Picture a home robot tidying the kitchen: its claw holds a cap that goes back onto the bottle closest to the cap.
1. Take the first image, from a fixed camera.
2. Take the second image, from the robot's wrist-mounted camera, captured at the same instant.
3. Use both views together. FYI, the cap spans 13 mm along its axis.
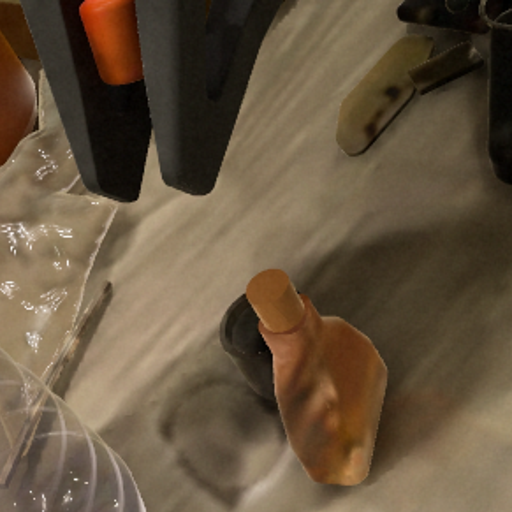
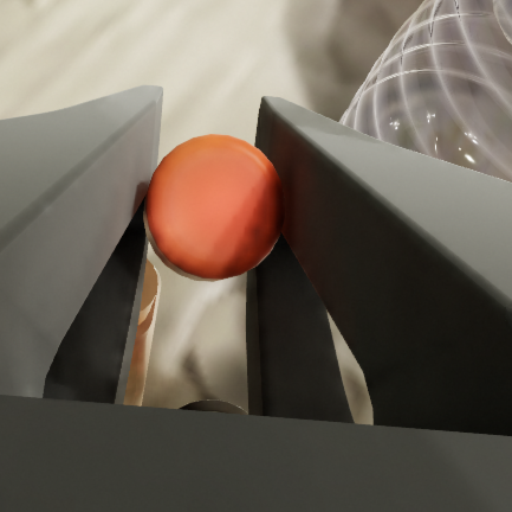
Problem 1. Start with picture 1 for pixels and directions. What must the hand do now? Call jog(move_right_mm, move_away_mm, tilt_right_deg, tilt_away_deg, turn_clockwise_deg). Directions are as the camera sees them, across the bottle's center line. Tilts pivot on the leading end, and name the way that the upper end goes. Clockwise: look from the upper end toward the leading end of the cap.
jog(-0.1, -8.8, -13, -12, 0)
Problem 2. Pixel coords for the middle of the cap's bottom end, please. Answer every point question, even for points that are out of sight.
(138, 72)
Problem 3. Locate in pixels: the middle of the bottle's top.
(266, 286)
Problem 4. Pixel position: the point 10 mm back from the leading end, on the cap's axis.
(118, 13)
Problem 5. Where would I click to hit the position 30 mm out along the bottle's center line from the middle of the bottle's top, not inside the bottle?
(203, 182)
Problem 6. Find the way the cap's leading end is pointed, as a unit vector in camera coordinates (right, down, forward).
[0.29, 0.81, 0.51]
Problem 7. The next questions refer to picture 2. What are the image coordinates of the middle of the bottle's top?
(127, 282)
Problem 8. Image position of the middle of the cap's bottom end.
(207, 213)
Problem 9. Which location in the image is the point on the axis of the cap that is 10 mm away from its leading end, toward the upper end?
(214, 206)
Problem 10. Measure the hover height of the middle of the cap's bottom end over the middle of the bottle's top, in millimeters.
50 mm
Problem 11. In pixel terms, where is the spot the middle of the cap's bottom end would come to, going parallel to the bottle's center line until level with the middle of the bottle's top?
(153, 337)
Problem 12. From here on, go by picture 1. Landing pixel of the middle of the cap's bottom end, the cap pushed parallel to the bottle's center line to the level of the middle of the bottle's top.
(252, 261)
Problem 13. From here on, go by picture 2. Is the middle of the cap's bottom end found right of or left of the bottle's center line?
right
